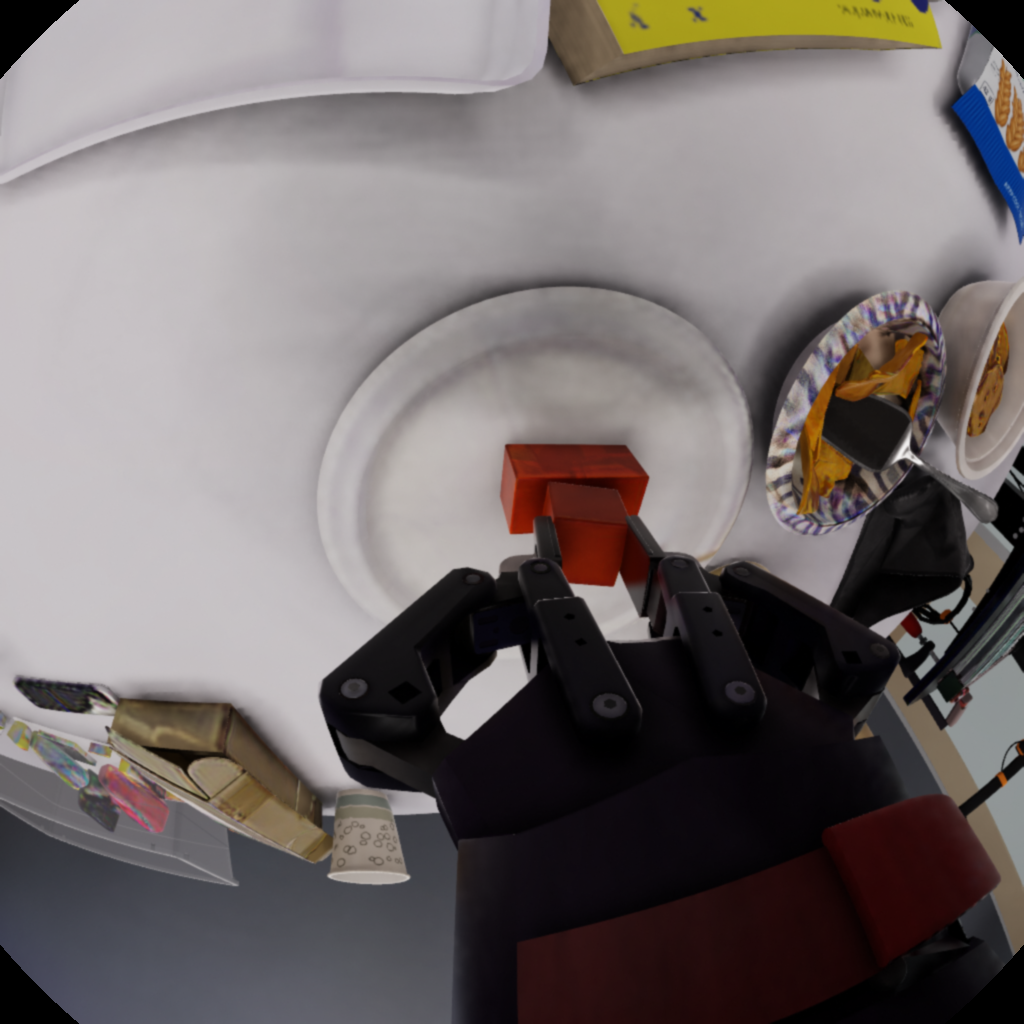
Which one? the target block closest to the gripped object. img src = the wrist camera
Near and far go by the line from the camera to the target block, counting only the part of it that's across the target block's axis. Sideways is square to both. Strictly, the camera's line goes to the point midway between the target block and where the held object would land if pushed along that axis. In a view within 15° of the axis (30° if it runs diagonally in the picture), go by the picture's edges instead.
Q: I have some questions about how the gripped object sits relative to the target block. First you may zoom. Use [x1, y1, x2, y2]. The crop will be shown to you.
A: [470, 400, 710, 640]
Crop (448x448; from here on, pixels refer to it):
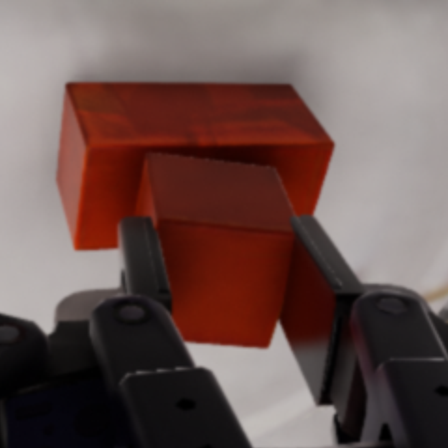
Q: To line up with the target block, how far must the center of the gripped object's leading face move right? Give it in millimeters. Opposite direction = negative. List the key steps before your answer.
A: Leading end at (199, 215), target block at (206, 197)
Gap along the axis ≈ 4.9 mm
Pushed straight on, it lands at (193, 201)
Its miss has a component of 14.0 px left
Scale that way ≈ 4.42 px/mm
Offset = 14.0 / 4.42 = 3.2 mm
Final answer: 3.2
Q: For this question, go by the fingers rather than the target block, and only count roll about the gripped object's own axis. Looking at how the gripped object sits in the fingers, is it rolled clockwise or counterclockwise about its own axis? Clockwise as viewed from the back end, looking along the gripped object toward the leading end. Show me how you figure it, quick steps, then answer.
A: Across its leading end, its midline runs from (135, 208) to (261, 222)
Square in the fingers, that would run from (134, 215) to (262, 215)
So it's rolled about 7° clockwise
Final answer: Clockwise
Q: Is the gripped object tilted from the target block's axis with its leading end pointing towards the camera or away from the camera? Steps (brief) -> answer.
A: If it were straight, the gripped object would be seen about 43° from end-on
It's seen about 32° from end-on
Its back end leans 43 - 32 = 11° towards the camera, so its leading end points away from the camera
Final answer: Away
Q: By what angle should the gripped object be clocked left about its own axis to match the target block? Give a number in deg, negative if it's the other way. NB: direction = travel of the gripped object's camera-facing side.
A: 3
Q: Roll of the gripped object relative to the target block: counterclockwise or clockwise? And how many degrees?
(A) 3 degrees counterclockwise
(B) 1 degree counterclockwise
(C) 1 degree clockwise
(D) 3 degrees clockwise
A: D
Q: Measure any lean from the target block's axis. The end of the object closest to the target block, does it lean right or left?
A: It leans right.
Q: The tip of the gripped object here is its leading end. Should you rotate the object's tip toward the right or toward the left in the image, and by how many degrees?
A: Toward the left, 6°
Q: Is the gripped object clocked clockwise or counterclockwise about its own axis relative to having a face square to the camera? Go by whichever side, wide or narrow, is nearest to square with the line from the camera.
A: Clockwise
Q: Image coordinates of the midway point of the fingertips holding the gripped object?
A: (214, 256)
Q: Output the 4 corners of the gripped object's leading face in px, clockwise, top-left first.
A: (145, 150), (276, 166), (247, 273), (125, 261)
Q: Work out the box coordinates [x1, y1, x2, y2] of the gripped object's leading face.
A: [125, 150, 276, 273]
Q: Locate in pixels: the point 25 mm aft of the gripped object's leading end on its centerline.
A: (215, 280)
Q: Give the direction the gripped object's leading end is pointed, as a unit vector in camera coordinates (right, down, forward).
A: [-0.01, -0.51, 0.86]
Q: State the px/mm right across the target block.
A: 4.4
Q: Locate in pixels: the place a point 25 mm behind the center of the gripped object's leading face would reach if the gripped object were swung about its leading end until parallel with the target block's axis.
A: (234, 292)
